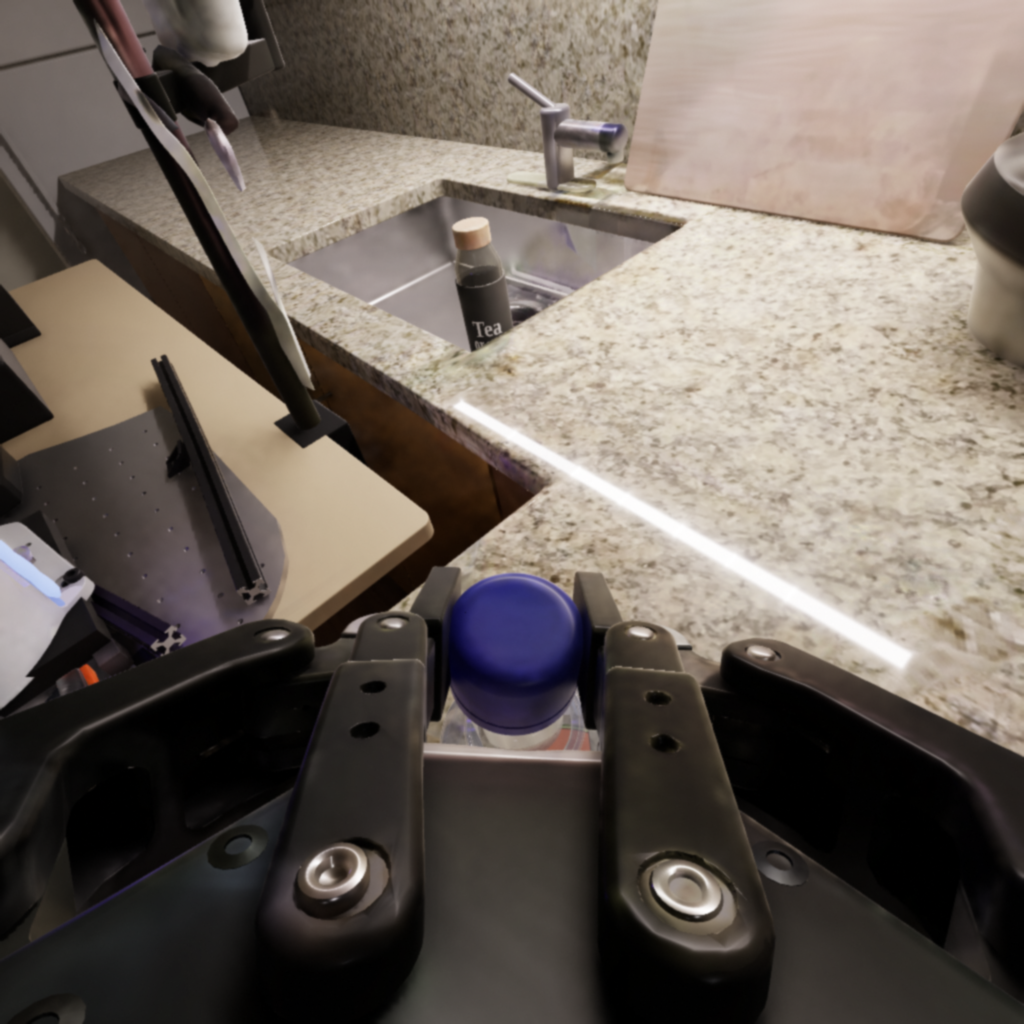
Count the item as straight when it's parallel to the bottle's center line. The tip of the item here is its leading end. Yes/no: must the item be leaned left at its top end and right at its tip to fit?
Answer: yes
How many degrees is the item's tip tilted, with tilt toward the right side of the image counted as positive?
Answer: -9°
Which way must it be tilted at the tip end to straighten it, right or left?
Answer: right
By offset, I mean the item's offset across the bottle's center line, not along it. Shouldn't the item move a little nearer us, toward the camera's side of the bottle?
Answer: Yes
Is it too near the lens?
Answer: No
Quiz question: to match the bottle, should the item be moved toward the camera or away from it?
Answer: Toward it
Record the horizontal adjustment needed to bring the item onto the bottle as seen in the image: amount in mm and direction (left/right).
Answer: 1.1 mm left
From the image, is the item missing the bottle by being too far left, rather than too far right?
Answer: No
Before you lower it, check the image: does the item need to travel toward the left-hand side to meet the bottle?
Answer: Yes
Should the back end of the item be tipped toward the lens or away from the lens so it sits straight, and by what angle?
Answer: Away from the lens, 3°
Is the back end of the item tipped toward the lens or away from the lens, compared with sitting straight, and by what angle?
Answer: Toward the lens, 3°
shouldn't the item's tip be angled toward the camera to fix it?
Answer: yes
